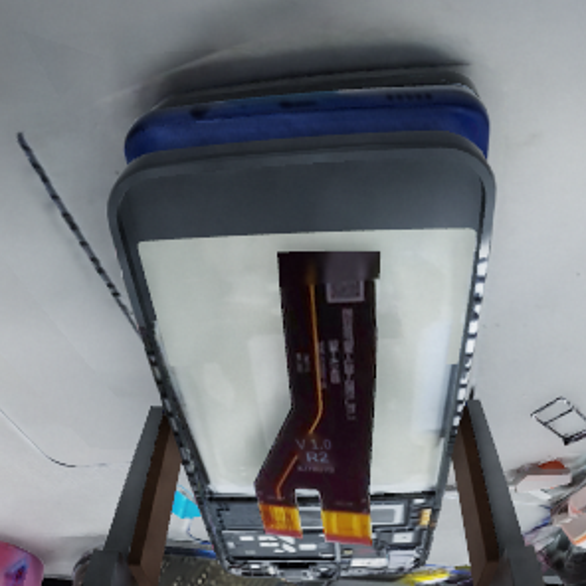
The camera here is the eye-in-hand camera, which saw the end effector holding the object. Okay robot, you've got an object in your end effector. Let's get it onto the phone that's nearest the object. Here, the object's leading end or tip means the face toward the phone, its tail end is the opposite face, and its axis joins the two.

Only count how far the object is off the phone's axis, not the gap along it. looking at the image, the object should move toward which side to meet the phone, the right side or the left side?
the right side

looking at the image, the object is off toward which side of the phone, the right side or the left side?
the left side

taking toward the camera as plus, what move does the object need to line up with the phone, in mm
+3 mm

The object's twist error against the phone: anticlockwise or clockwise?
The twist error is clockwise.

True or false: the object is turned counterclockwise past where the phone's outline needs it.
False

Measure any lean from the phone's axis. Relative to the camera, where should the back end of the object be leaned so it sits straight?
Away from the camera

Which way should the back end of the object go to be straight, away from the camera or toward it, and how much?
Away from the camera, 4.3 degrees.
